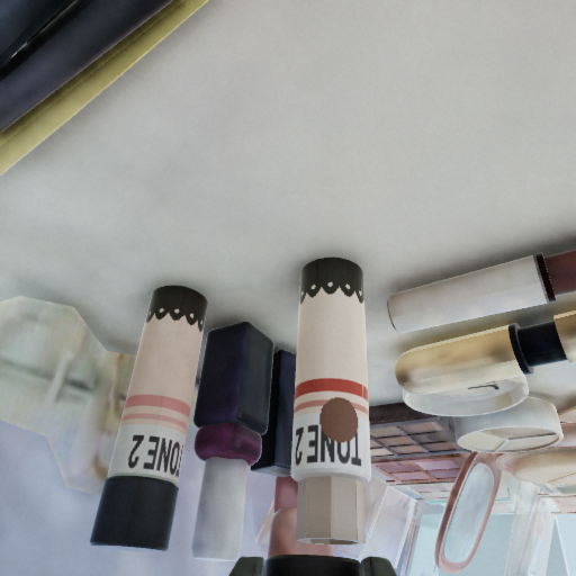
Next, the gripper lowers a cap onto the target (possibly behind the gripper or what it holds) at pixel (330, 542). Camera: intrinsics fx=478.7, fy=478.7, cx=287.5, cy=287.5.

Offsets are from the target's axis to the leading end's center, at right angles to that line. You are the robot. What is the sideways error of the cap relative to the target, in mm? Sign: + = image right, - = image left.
-3.5 mm
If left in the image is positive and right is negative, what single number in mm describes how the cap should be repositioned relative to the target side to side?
-3.5 mm
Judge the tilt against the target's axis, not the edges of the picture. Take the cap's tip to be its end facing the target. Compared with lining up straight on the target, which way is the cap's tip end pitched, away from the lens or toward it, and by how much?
Away from the lens, 2°
